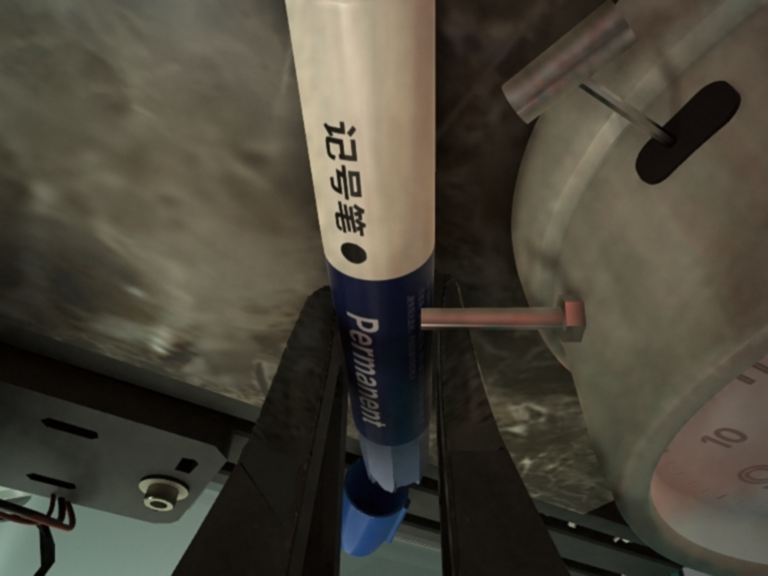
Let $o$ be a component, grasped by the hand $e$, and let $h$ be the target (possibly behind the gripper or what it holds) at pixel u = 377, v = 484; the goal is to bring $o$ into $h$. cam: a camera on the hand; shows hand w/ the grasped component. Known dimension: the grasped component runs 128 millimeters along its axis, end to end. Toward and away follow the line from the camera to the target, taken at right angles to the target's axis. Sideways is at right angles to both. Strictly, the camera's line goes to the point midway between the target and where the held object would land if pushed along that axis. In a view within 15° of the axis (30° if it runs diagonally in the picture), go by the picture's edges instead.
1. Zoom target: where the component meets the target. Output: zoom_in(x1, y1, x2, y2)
zoom_in(250, 286, 540, 576)
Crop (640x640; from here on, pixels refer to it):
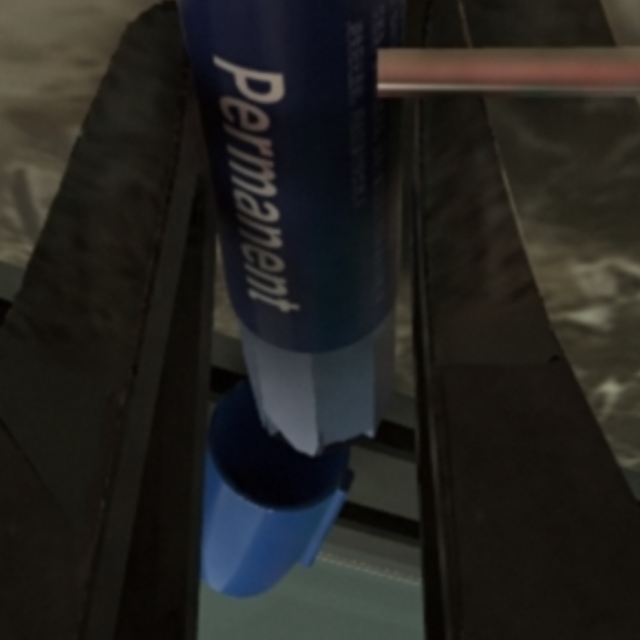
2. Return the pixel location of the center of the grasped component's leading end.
(322, 387)
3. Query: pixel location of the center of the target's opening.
(280, 438)
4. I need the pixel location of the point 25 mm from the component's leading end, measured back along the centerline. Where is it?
(314, 286)
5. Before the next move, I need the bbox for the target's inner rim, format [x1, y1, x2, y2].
[213, 377, 345, 505]
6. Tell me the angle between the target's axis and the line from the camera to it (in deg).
29
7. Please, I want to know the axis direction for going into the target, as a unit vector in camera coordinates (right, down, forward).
[-0.20, 0.72, 0.67]
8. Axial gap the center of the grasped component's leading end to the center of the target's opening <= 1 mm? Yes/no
no
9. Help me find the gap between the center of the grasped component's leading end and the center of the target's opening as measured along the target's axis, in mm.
20
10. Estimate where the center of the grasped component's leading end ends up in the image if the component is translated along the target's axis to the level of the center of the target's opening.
(292, 459)
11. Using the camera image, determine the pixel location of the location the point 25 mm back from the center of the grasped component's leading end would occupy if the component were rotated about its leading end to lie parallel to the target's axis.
(368, 279)
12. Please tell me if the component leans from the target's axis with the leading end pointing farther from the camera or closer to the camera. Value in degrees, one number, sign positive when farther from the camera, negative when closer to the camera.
8
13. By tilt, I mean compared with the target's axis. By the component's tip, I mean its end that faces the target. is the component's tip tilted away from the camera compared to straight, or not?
yes
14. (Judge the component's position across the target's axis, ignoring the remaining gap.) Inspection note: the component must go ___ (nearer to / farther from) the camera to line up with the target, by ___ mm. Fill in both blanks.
Farther from, 2 mm
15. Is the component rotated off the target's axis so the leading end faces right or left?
right
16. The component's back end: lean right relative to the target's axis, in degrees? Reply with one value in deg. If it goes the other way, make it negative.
-12
